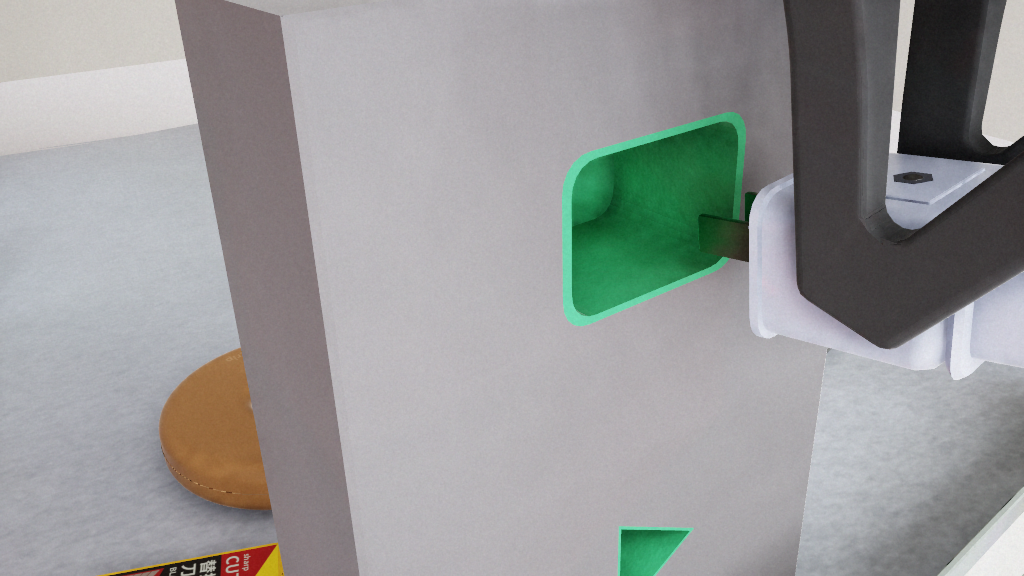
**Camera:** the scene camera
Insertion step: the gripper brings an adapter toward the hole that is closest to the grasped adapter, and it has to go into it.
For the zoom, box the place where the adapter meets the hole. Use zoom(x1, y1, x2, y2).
zoom(400, 10, 880, 490)
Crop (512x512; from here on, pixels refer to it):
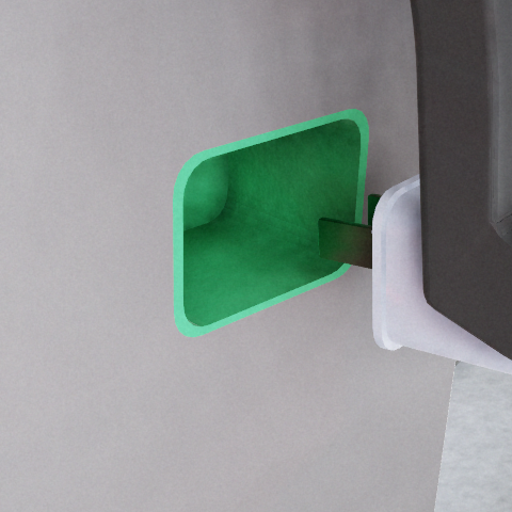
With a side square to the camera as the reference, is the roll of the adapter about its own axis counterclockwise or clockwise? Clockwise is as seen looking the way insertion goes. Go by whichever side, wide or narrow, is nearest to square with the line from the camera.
counterclockwise
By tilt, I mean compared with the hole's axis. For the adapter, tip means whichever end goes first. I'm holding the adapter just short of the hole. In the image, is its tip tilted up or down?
Down
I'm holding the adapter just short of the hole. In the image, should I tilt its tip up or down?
Up
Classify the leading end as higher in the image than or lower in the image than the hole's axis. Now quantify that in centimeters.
higher, 0.31 cm
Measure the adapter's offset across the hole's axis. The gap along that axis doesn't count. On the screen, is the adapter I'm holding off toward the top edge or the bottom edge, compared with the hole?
top
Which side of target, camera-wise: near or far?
Far.
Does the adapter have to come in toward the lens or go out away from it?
in
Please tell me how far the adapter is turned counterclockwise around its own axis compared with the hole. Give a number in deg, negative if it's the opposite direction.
0.5
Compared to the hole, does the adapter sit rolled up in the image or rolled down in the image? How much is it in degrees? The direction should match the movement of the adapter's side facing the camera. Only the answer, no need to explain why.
down, 0.5°
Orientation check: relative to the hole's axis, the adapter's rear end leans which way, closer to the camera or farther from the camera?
farther
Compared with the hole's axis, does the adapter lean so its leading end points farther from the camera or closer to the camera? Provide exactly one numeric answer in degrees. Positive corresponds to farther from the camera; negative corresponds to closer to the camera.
-3.0
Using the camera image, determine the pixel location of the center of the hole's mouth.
(275, 221)
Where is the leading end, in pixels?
(345, 224)
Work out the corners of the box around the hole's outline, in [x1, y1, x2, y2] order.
[182, 112, 363, 335]
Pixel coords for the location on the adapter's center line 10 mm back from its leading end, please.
(403, 235)
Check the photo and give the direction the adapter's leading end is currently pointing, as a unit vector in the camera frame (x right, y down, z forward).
[-0.69, -0.21, 0.70]
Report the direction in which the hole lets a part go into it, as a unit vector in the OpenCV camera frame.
[-0.61, -0.34, 0.72]
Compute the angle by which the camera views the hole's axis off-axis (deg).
50.4°
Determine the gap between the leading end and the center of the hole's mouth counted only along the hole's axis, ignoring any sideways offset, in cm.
0.42 cm
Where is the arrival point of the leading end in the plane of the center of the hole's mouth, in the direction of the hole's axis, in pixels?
(324, 217)
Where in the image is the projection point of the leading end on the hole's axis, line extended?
(296, 229)
